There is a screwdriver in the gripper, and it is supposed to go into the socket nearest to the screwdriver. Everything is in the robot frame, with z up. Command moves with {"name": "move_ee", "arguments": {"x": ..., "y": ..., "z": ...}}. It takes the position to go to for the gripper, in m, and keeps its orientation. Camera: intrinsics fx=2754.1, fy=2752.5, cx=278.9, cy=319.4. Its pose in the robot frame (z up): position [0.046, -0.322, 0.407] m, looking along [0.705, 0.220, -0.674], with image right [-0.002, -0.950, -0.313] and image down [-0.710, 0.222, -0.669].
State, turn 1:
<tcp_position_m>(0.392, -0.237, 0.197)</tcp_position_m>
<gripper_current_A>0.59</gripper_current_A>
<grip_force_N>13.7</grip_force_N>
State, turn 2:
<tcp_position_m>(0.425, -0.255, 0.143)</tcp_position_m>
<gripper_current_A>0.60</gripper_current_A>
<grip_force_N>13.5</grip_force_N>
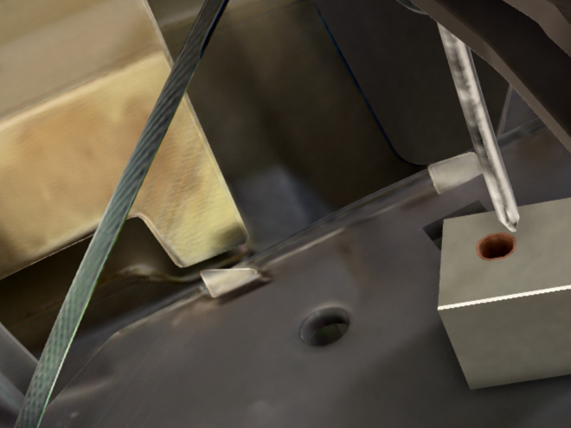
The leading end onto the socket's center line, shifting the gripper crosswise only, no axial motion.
{"name": "move_ee", "arguments": {"x": 0.425, "y": -0.251, "z": 0.143}}
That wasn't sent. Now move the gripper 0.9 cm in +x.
{"name": "move_ee", "arguments": {"x": 0.434, "y": -0.255, "z": 0.143}}
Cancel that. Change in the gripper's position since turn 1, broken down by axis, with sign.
(0.033, -0.018, -0.054)
